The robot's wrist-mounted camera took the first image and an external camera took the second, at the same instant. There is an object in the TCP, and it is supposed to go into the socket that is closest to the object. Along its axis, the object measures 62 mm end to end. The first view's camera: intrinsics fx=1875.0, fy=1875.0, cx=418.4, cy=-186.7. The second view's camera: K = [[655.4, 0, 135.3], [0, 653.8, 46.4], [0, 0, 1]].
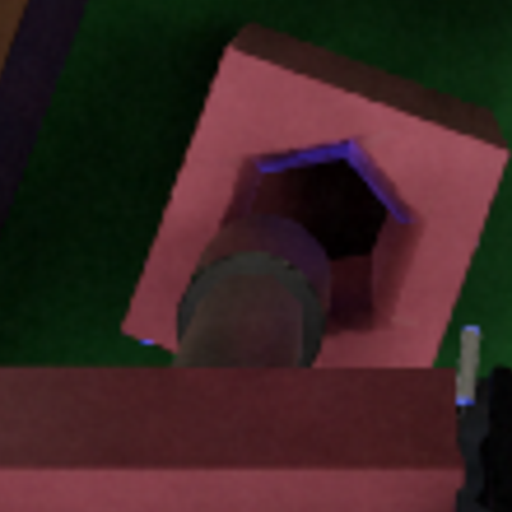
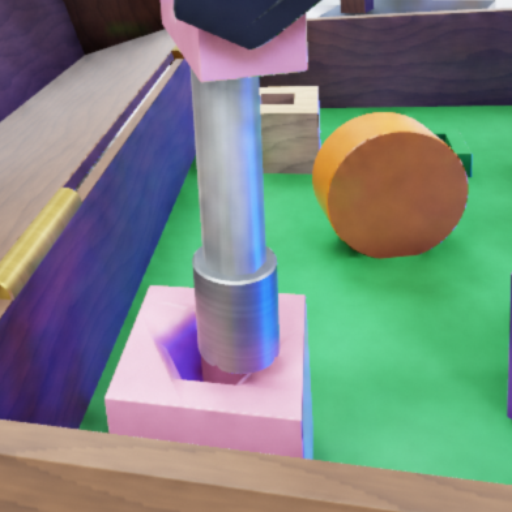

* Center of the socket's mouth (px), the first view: (316, 242)
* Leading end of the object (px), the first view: (263, 281)
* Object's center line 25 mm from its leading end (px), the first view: (236, 368)
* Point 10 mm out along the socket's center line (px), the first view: (311, 268)
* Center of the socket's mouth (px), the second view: (213, 341)
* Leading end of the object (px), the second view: (238, 346)
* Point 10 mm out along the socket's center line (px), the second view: (208, 281)
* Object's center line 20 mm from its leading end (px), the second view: (231, 217)
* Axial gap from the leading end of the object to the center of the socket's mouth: 2.0 mm
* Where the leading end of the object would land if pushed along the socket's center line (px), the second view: (239, 358)
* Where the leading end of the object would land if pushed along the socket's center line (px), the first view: (265, 276)

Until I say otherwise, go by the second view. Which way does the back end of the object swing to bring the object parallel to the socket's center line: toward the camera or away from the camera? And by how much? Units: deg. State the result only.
0 deg

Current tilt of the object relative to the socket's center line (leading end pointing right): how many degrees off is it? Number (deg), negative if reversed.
-1

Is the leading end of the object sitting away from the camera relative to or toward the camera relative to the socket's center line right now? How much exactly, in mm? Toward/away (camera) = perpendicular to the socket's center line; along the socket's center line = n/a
3.8 mm toward

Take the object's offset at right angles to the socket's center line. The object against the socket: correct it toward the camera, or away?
away
